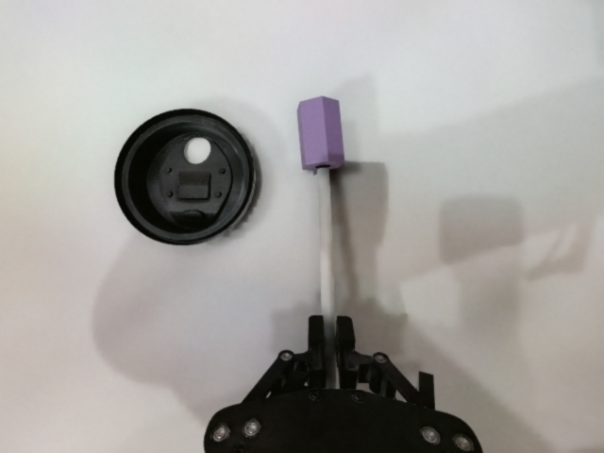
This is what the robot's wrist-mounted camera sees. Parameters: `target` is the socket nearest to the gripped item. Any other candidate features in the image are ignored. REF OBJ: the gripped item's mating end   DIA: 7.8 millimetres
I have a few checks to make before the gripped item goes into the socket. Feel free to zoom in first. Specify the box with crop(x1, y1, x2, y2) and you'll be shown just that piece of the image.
crop(270, 150, 370, 250)
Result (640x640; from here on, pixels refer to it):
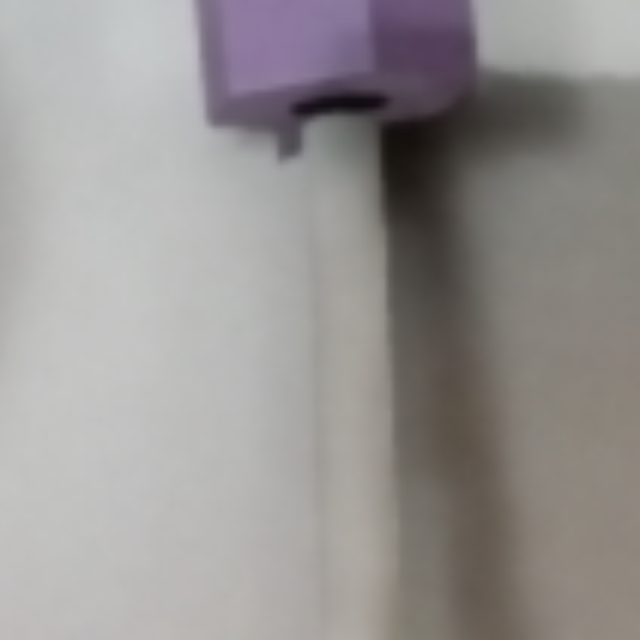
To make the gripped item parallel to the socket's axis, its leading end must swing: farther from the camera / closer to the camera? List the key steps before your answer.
If it were straight, the gripped item would be seen about 79° from end-on
It's seen about 63° from end-on
Its back end leans 79 - 63 = 16° closer to the camera, so its leading end points farther from the camera
Answer: Closer
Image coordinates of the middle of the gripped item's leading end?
x=340, y=129
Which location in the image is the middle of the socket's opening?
x=339, y=104
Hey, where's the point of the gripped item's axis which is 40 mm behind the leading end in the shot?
x=350, y=512
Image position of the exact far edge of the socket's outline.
x=340, y=115
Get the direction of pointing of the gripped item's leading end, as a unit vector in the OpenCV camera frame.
[0.00, -0.96, 0.29]
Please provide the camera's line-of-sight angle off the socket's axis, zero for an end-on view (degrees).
78°
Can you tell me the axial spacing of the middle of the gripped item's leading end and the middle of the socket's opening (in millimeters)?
1.0 mm
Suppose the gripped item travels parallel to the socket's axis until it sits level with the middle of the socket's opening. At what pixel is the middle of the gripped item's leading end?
x=339, y=119
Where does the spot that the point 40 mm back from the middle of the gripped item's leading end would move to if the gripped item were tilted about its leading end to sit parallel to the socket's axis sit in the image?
x=378, y=526
